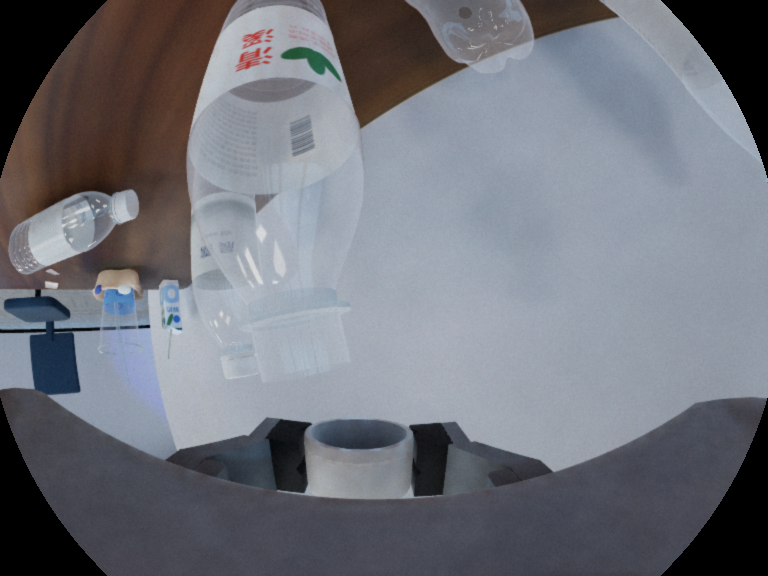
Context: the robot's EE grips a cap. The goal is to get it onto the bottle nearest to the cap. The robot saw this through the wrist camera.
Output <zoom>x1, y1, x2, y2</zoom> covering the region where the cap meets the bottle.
<zoom>170, 210, 500, 540</zoom>
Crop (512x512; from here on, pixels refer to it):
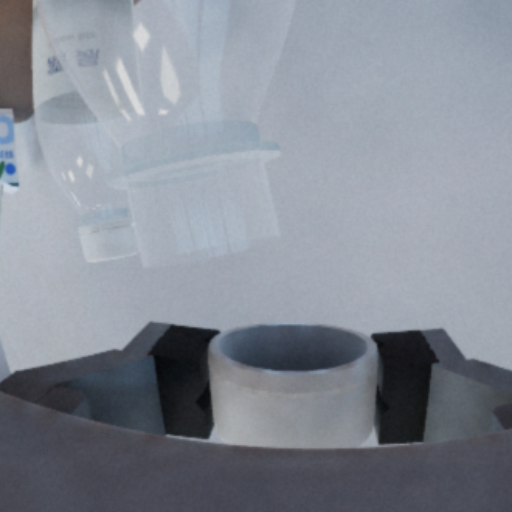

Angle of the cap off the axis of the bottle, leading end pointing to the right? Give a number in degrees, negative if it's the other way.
+14

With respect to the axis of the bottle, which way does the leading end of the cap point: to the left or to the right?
right

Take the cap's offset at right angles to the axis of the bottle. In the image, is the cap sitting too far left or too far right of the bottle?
Right
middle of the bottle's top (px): [194, 174]
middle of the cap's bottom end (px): [293, 344]
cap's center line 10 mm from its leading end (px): [293, 391]
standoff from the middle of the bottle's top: 34.8 mm
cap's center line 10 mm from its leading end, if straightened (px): [306, 390]
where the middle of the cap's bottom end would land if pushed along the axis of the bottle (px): [247, 162]
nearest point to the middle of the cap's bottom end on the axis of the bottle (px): [240, 354]
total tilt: 14°
